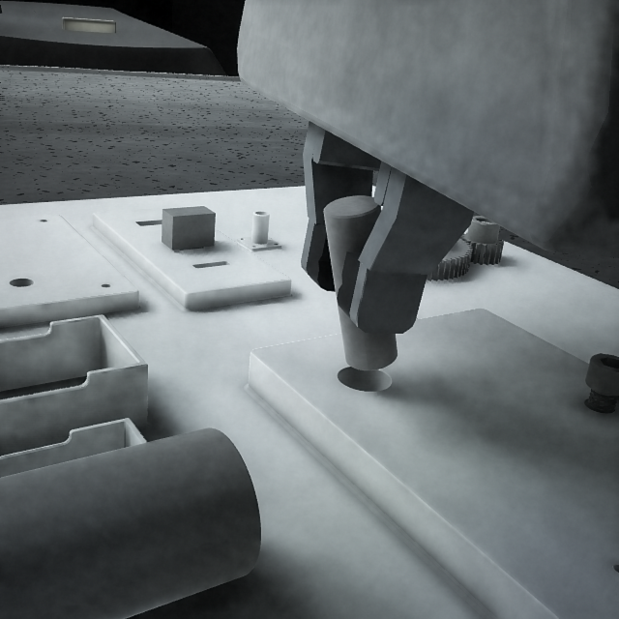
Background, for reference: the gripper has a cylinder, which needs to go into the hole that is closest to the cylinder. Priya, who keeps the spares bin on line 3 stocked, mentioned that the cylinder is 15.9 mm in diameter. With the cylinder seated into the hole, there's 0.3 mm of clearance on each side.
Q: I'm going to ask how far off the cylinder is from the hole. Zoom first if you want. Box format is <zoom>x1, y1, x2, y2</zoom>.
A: <zoom>240, 150, 510, 420</zoom>
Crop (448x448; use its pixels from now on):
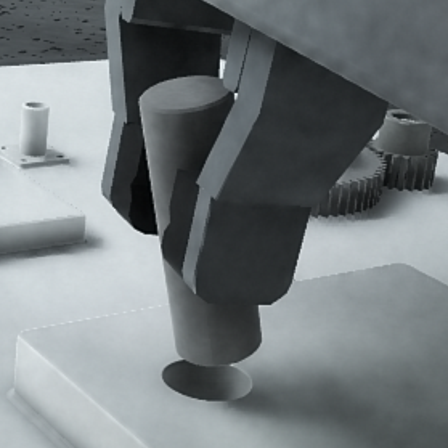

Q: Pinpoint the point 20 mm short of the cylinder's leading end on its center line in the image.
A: (206, 248)

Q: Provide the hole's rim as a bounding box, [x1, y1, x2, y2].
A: [162, 358, 251, 400]

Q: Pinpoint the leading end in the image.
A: (218, 344)

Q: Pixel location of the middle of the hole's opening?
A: (207, 378)

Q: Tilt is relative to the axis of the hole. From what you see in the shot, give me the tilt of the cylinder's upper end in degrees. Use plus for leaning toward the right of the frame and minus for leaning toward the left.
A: -13°

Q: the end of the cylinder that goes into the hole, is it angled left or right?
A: right

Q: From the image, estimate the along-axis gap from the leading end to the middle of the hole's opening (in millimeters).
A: 8.9

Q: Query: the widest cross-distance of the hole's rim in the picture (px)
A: 89

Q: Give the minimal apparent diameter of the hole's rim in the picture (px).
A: 40

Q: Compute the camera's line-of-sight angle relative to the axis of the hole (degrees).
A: 63

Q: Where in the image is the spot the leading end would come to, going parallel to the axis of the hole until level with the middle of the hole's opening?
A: (213, 387)

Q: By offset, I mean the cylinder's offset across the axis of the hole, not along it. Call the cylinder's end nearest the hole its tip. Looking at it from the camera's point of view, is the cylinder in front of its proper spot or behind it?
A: front

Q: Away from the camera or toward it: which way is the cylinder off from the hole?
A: toward

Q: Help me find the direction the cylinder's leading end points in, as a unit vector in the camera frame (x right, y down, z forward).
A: [0.15, 0.88, 0.46]

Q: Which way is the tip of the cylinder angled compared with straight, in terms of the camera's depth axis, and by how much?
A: Away from the camera, 7°

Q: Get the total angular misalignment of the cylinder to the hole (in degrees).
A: 15
